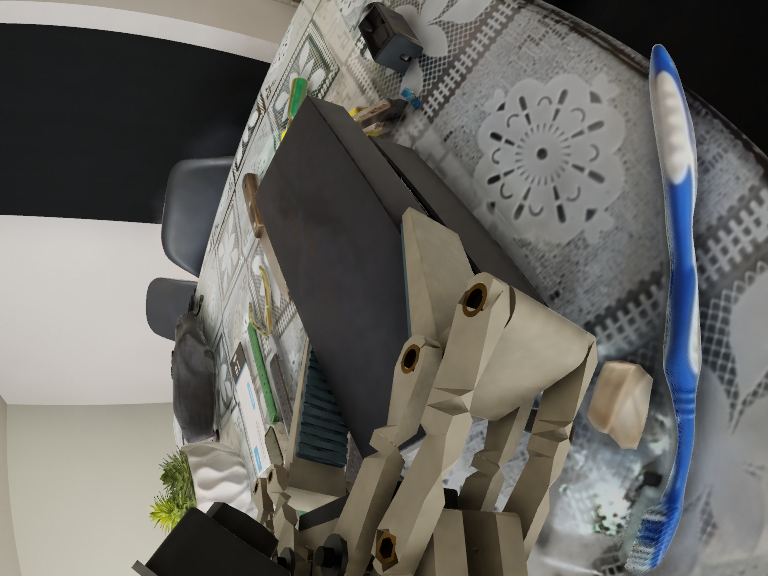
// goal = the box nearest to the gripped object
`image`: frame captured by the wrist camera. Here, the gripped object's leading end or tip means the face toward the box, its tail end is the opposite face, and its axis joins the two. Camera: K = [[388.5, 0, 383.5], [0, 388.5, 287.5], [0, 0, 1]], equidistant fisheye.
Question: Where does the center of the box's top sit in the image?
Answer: (399, 263)
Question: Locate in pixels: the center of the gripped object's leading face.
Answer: (371, 259)
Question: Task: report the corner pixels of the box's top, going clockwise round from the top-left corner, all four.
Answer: (368, 132), (539, 349), (438, 438), (325, 218)
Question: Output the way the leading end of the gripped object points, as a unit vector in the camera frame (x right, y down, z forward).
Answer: [0.72, 0.00, 0.69]
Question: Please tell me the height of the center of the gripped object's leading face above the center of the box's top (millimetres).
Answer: 19.3 mm
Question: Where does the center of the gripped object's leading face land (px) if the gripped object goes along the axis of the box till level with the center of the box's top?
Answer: (406, 262)
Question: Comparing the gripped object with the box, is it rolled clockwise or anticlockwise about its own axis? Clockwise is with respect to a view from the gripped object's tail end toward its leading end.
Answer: Clockwise
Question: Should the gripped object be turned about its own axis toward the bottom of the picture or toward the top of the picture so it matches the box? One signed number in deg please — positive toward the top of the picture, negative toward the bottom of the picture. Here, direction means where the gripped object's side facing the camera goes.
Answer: +4.8
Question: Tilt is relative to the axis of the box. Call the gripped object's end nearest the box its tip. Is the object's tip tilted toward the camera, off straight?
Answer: No.
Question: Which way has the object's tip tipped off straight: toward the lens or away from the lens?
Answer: Away from the lens, by 6.2°.
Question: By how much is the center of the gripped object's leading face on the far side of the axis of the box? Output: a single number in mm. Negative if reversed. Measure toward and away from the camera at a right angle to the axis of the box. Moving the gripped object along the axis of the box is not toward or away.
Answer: -4.6
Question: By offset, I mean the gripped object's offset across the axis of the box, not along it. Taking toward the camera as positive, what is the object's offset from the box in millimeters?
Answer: 4.6 mm
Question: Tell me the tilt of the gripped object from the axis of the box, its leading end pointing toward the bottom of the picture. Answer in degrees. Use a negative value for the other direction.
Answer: -1.1
